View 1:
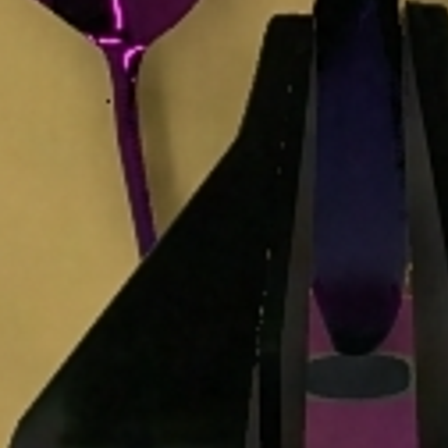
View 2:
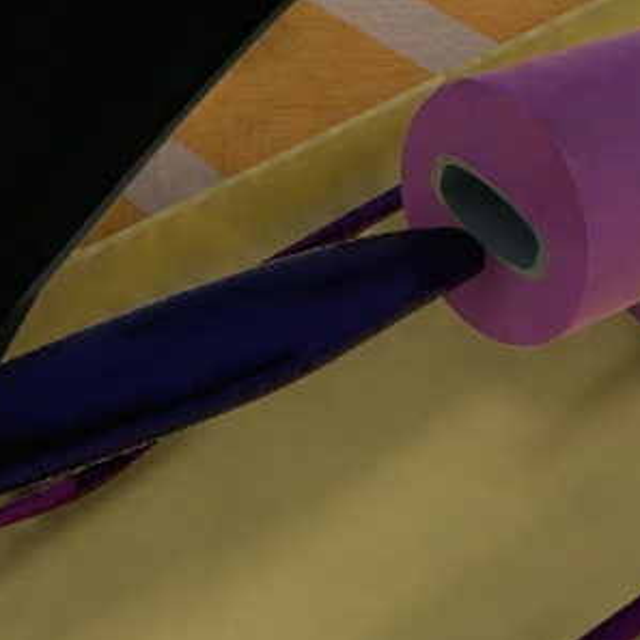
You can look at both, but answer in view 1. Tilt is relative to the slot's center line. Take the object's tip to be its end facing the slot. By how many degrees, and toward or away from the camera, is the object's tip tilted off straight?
2 degrees, toward the camera.

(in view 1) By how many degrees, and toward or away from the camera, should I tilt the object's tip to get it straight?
2 degrees, away from the camera.

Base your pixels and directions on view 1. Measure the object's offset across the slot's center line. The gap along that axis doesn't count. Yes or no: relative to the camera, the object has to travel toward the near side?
Yes

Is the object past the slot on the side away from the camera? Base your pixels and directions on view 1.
Yes

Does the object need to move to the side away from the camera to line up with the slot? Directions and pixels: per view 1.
No

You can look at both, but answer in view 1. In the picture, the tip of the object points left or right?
left
